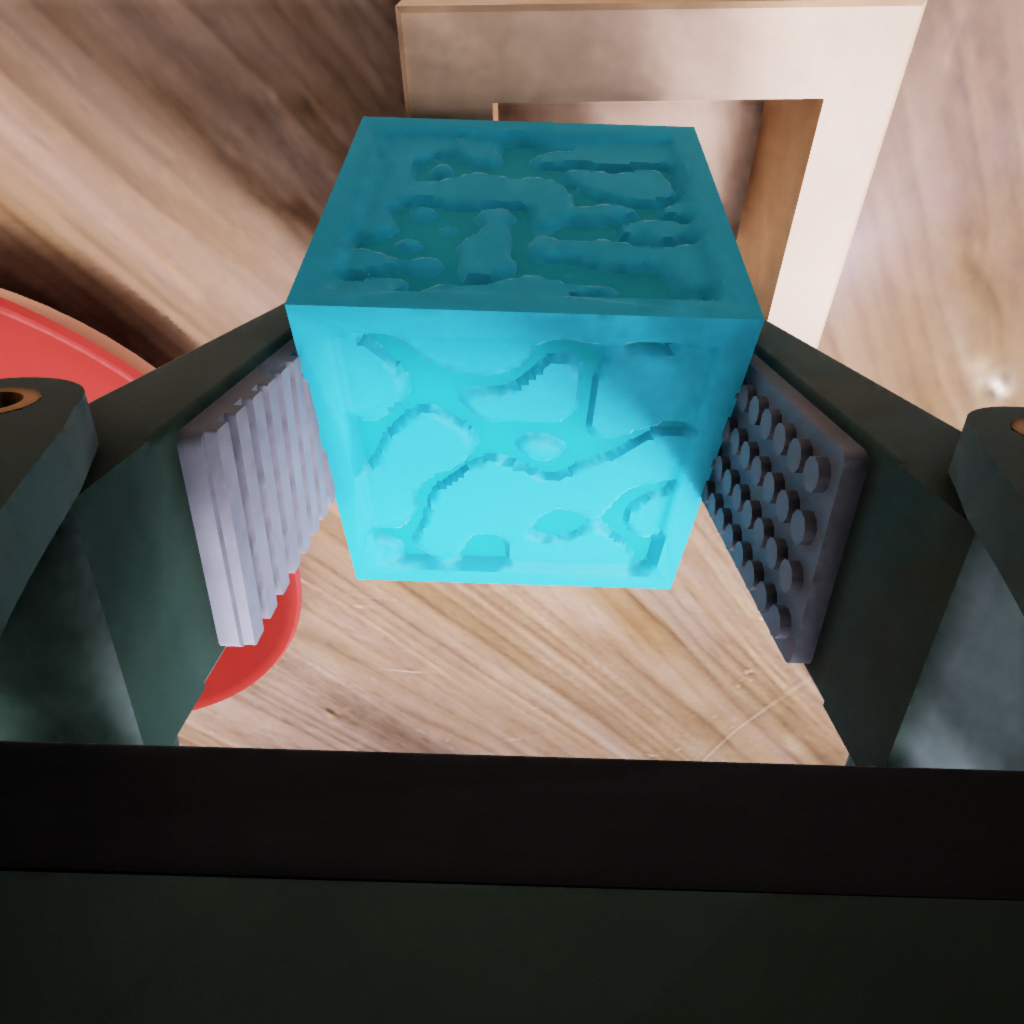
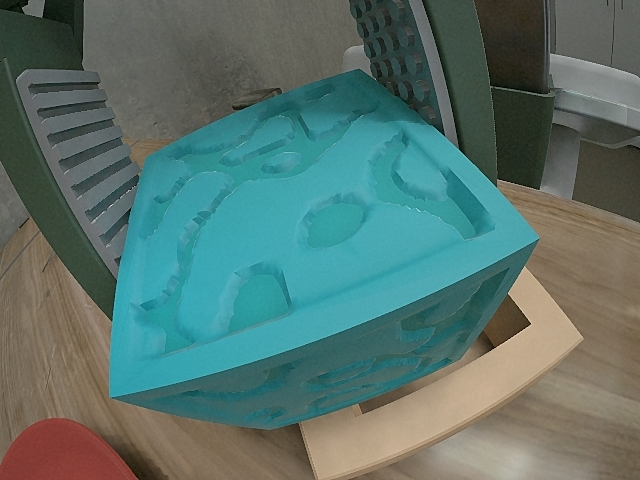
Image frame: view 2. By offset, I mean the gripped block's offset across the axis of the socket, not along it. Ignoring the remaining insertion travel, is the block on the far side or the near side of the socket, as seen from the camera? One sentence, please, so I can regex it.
It is on the near side.
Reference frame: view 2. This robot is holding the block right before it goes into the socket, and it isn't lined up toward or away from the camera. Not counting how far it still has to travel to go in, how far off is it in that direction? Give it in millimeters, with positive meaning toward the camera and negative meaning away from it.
+3.5 mm
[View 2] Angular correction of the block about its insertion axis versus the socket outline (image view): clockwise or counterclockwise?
counterclockwise
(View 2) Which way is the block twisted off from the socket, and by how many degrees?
Clockwise, 2°
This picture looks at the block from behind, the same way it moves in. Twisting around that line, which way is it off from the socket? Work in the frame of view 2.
Clockwise.
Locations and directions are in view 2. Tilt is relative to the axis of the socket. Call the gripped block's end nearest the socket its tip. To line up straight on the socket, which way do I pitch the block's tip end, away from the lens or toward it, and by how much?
Toward the lens, 8°
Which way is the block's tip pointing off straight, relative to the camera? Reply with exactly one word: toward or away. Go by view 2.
away
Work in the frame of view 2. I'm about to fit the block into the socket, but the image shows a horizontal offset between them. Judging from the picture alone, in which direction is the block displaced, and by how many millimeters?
Left, 21.2 mm.
